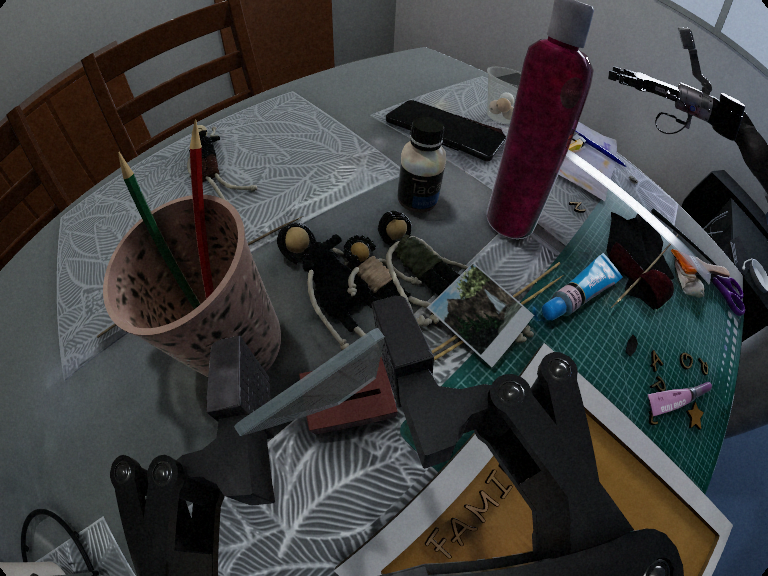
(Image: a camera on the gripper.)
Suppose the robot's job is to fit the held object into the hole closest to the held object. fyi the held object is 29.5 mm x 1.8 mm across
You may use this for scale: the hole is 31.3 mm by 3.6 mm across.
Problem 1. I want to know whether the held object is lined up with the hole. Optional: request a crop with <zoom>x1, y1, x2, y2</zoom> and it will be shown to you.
<zoom>260, 240, 430, 410</zoom>
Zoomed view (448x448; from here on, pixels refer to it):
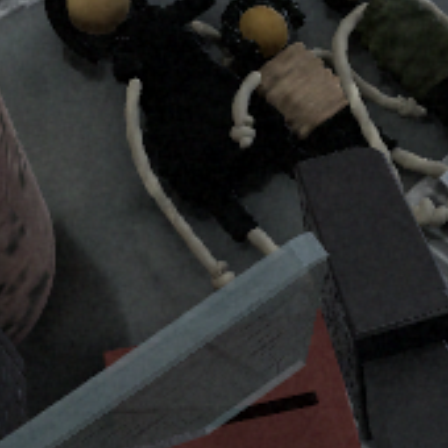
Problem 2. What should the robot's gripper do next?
Tilt the held object's tail end 13° toward the top of the picture, pivoting on its lower end. Turn it 23° clockwise, as seen from its tail end. Move the held object 2 mm toward the bottom of the picture. Then guide it straight in.
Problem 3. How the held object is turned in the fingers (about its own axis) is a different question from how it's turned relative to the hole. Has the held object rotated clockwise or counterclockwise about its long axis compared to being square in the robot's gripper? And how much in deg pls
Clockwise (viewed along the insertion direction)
Counterclockwise, 21°
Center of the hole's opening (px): (257, 410)
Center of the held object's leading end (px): (255, 397)
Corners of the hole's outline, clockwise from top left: (194, 416), (315, 390), (319, 404), (197, 430)
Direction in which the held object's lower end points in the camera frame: [-0.03, 0.31, 0.95]
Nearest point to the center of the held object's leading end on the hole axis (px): (256, 406)
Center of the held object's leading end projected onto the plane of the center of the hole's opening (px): (255, 401)
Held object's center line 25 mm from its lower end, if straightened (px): (249, 371)
